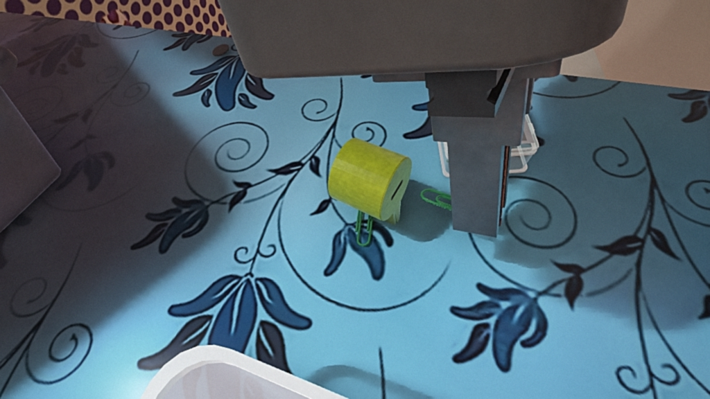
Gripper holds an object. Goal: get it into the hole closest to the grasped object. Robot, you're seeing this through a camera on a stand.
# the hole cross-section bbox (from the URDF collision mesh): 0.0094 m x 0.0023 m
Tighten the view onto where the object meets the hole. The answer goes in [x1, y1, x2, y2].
[380, 140, 480, 240]
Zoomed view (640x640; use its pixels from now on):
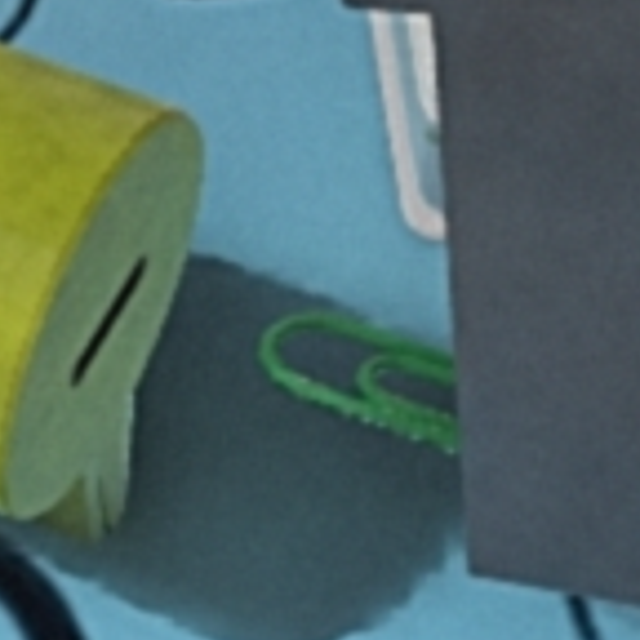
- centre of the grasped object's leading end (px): (263, 334)
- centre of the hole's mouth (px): (109, 320)
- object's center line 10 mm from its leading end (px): (413, 388)
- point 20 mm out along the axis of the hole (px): (394, 438)
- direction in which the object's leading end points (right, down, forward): [-0.86, -0.34, 0.38]
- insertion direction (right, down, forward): [-0.85, -0.38, 0.36]
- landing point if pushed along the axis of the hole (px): (121, 277)

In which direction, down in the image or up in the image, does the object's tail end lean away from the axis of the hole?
up

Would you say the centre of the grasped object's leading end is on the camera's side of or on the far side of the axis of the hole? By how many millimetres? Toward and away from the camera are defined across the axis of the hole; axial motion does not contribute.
camera's side, 1.3 mm

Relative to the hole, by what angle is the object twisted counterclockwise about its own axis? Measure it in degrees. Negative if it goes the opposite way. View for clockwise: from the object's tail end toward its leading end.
-18

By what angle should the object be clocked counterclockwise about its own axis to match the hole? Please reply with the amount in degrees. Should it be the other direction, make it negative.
18

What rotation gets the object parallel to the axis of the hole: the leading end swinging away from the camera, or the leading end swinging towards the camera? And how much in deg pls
towards, 2°
